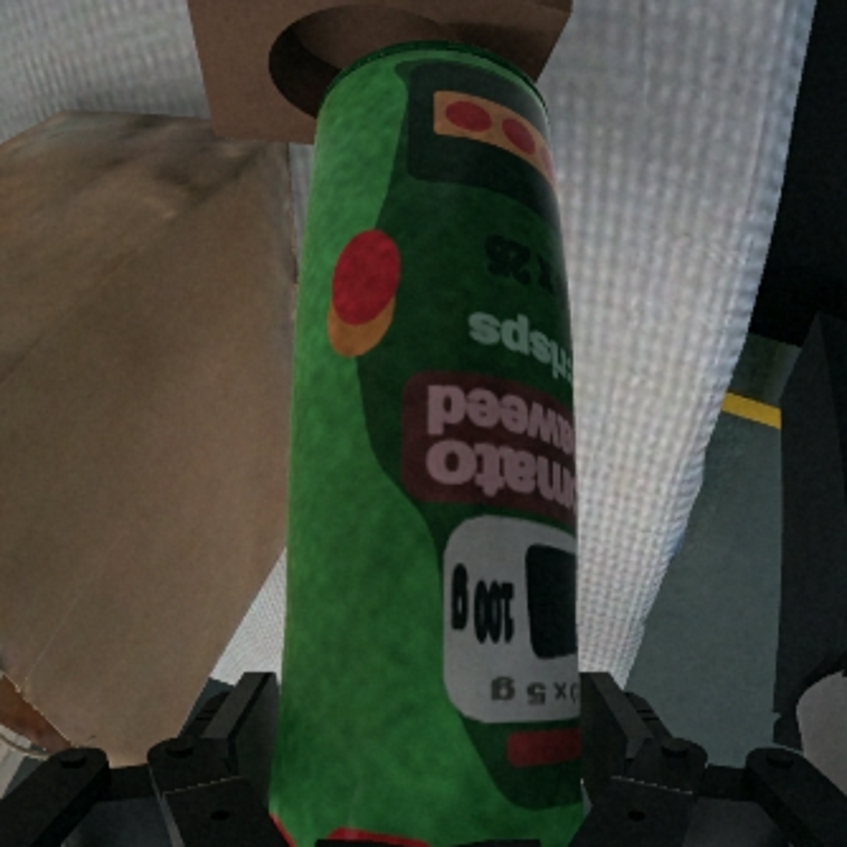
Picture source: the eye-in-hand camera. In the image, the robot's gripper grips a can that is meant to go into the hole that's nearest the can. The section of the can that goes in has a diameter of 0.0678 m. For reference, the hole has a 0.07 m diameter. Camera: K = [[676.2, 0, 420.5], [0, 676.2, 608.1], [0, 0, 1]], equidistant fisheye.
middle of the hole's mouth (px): (375, 77)
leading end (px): (433, 122)
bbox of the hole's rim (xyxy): [268, 4, 484, 135]
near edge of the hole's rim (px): (385, 4)
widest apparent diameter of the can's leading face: 228 px
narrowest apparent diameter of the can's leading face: 151 px
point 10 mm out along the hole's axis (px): (370, 98)
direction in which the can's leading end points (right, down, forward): [0.01, -0.99, 0.11]
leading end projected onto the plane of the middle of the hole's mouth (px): (442, 69)
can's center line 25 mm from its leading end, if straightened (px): (422, 186)

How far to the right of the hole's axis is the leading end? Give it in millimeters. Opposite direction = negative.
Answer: 20.2

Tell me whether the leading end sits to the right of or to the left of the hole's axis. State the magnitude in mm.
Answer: 20.2 mm right

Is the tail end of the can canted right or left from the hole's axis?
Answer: right

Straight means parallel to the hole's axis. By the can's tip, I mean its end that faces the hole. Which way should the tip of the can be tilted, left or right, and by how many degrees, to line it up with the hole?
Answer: Right, 5 degrees

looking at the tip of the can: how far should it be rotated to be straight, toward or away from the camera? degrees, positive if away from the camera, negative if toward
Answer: -10°

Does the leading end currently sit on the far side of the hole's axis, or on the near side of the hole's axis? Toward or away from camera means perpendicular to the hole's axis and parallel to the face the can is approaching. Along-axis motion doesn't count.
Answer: near side

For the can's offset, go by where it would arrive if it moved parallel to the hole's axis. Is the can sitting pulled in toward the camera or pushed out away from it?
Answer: Pulled in toward the camera, 9.8 mm.
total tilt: 11 degrees
